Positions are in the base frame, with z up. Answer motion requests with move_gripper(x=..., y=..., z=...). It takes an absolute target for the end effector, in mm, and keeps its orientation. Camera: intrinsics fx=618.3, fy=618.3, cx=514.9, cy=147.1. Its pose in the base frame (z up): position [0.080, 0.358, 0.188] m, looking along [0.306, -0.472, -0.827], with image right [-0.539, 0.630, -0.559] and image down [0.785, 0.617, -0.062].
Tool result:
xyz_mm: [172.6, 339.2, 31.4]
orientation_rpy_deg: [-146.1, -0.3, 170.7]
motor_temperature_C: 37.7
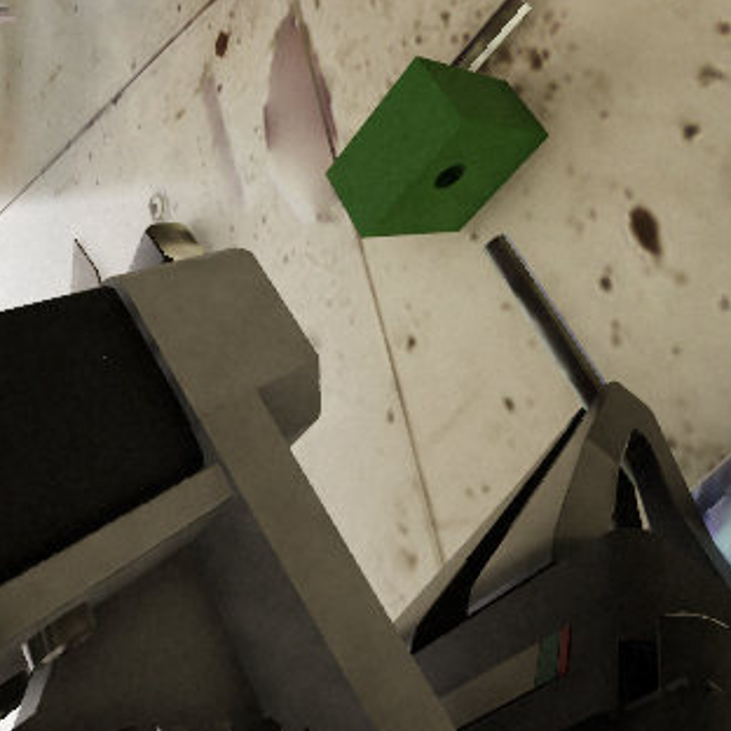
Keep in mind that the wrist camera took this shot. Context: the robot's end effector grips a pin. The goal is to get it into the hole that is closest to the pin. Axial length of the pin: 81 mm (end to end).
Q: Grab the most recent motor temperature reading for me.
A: 37.7 C
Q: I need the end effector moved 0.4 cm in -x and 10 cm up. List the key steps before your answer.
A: Now at [172.6, 339.2, 31.4]
Move by [-4.0, 0.0, 100.0]
x: 172.6 - 4.0 = 168.6
y: 339.2 + 0.0 = 339.2
z: 31.4 + 100.0 = 131.4
Answer: move_gripper(x=168.6, y=339.2, z=131.4)
